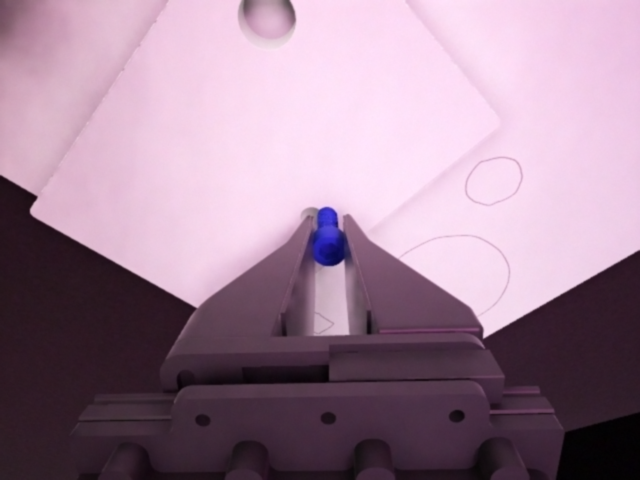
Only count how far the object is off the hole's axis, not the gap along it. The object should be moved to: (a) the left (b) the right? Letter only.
a
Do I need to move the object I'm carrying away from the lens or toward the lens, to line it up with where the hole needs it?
I need to move it away from the lens.
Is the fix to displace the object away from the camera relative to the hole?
Yes
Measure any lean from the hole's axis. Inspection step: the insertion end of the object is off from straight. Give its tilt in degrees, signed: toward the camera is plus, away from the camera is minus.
-7.8°
